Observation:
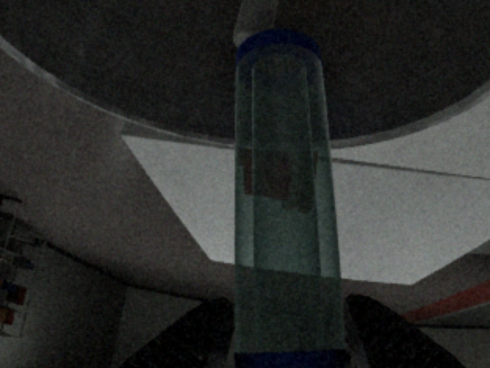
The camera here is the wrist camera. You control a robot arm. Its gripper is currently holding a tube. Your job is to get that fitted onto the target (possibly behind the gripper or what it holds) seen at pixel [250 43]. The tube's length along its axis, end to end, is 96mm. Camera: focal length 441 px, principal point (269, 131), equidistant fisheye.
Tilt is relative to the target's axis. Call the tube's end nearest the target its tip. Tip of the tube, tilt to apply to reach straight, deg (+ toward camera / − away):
2°
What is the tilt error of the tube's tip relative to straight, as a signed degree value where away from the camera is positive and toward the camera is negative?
+2°
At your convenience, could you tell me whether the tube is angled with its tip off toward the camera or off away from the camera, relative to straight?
Away
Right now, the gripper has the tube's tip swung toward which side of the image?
Left
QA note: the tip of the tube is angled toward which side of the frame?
Left
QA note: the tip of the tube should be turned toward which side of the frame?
Right
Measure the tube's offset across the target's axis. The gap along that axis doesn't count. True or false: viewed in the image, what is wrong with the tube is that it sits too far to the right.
True
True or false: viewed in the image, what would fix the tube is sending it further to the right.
False
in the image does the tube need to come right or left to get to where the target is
left
